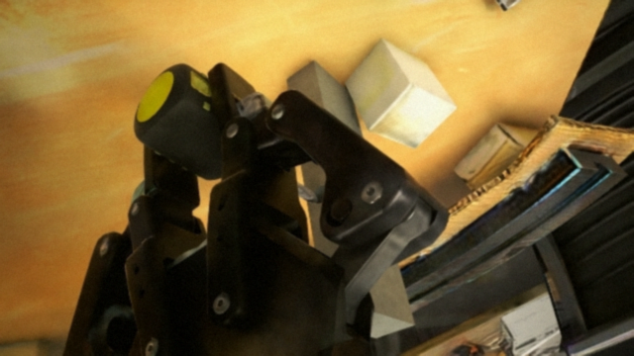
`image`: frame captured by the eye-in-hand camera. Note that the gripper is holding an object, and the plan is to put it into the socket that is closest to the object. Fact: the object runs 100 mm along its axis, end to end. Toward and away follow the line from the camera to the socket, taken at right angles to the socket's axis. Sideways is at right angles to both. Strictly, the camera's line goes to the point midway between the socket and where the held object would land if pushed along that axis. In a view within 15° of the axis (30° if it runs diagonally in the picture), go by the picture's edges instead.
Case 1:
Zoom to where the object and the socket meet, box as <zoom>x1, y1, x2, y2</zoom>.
<zoom>260, 150, 360, 250</zoom>
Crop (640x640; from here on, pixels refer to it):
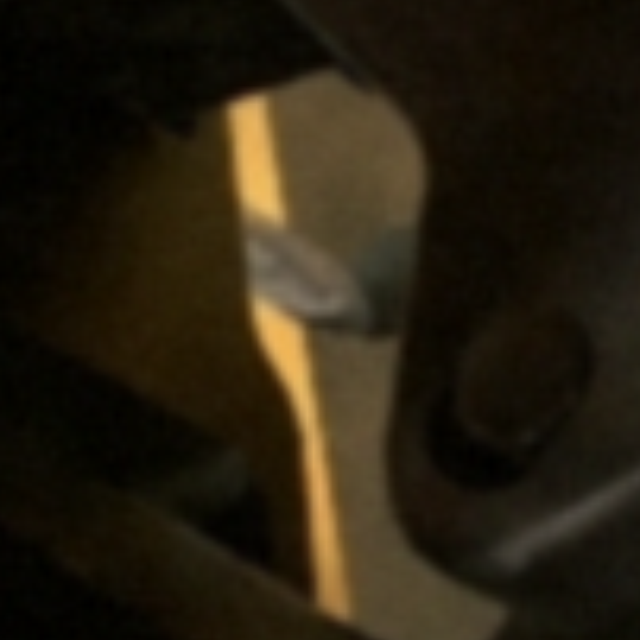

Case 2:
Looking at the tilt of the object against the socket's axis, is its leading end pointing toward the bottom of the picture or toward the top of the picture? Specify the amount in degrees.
down, 3 deg

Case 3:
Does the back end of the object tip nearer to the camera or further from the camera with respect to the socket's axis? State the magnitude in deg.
further, 3 deg

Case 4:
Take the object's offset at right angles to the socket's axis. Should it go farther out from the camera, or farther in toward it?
Farther out from the camera, 3 mm.

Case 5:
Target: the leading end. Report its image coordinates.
(366, 323)

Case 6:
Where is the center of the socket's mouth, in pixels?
(388, 282)

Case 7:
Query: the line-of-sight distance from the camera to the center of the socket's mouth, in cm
23.5 cm

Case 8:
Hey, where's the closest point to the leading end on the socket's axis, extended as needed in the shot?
(370, 271)

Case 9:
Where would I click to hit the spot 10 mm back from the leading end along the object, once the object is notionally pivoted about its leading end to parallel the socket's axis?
(289, 280)

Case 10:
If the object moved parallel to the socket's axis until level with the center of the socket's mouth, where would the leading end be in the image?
(385, 334)

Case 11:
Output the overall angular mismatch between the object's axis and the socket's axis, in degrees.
4 deg
